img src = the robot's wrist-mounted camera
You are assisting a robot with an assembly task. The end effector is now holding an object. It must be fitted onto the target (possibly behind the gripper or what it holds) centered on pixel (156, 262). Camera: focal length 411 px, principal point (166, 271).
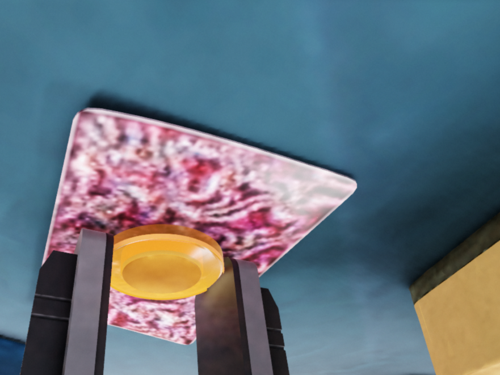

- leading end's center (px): (161, 256)
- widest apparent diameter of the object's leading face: 121 px
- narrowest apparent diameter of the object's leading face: 64 px
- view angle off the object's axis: 58°
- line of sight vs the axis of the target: 58°
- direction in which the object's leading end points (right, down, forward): [0.00, -0.87, 0.49]
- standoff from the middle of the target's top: 3.4 mm
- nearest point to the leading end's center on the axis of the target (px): (156, 273)
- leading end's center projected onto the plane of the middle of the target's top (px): (162, 245)

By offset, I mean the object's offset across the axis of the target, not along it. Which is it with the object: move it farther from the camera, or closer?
Move it farther from the camera, 8.4 mm.

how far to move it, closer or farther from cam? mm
farther, 8.4 mm

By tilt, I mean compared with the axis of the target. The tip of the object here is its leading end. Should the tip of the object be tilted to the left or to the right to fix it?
The tip should be tilted to the right.

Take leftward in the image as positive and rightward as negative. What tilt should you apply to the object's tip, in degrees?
-2°

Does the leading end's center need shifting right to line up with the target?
no

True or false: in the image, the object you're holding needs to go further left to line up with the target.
True
